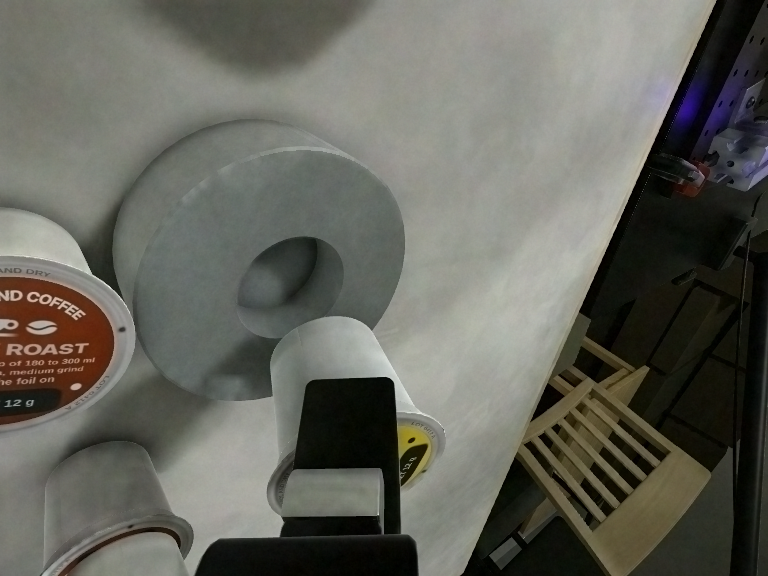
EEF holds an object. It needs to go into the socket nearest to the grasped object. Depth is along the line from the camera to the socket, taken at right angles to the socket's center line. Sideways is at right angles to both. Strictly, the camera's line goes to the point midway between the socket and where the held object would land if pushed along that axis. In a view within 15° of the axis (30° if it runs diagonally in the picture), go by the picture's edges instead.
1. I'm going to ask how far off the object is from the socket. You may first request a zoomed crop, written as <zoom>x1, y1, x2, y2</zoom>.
<zoom>150, 110, 450, 410</zoom>
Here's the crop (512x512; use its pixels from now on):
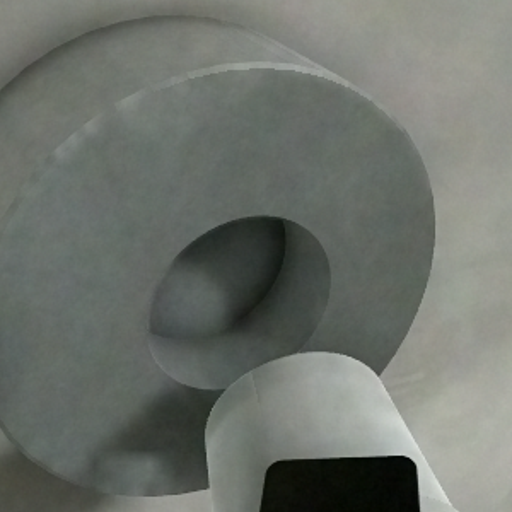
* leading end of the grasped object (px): (297, 418)
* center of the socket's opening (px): (244, 307)
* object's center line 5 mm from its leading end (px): (303, 436)
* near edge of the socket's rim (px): (191, 241)
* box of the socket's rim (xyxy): [146, 215, 330, 389]
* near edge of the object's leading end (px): (253, 365)
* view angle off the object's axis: 48.6°
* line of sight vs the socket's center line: 41.0°
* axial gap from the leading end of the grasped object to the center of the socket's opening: 18 mm
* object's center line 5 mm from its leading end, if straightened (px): (309, 433)
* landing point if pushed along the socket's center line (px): (257, 369)

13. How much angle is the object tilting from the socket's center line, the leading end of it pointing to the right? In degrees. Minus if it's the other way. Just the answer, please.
15.7

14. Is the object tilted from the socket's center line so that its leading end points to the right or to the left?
right

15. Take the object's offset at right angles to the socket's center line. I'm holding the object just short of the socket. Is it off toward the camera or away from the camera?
It's off away from the camera.

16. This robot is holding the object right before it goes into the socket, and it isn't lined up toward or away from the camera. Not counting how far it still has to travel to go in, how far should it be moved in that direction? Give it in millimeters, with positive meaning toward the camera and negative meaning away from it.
+16 mm
